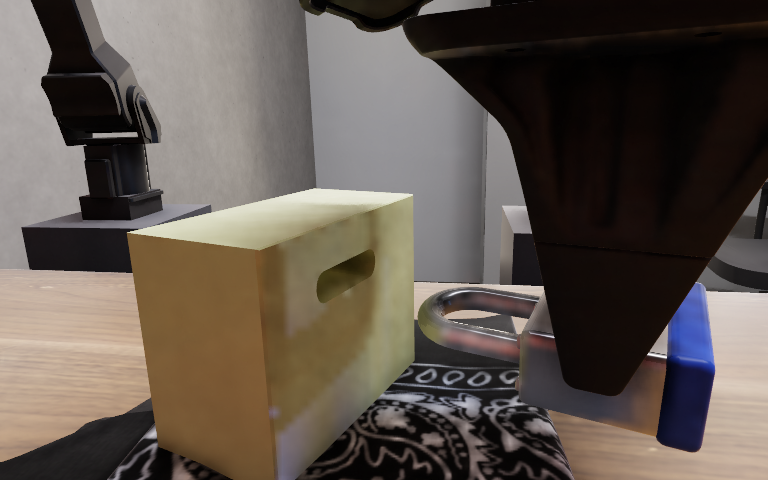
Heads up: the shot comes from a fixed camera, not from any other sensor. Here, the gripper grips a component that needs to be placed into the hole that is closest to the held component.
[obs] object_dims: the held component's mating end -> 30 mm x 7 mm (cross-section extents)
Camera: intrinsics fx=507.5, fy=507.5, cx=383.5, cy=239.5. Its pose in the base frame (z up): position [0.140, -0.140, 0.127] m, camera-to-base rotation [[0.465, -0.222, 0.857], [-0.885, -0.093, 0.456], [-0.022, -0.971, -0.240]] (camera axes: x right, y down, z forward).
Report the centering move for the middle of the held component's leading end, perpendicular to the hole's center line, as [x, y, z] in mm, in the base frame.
[-10.0, 0.0, 10.7]
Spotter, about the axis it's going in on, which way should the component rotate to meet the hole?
Clockwise
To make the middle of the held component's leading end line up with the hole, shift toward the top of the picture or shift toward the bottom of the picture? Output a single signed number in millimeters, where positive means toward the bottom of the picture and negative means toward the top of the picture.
-6
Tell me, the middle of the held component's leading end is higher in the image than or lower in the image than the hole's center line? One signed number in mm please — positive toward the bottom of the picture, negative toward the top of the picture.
+6
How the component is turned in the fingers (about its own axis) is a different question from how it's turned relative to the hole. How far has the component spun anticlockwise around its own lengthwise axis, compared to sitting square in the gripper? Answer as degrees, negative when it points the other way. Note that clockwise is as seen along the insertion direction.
+8
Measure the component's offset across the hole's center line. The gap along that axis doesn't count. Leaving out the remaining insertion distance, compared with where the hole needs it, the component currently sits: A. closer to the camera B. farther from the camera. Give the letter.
B
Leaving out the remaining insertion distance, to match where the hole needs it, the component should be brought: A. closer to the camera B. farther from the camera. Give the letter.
A
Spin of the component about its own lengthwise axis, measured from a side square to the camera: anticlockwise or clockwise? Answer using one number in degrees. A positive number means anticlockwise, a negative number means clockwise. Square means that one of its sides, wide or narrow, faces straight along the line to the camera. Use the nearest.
+29
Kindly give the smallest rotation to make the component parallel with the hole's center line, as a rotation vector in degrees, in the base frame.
[-1, 0, 1]
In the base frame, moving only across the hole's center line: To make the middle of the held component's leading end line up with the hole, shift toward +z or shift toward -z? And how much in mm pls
11 mm +z
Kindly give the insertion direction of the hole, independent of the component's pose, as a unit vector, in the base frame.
[0.00, 1.00, 0.00]
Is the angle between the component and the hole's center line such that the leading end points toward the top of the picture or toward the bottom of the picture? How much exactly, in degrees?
1° up
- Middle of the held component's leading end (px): (421, 307)
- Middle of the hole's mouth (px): (348, 274)
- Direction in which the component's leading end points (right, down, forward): [-0.88, -0.11, 0.47]
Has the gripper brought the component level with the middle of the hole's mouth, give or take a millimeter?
No
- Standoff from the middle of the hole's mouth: 19 mm
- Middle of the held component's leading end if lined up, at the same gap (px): (406, 282)
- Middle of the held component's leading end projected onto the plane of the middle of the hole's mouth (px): (366, 298)
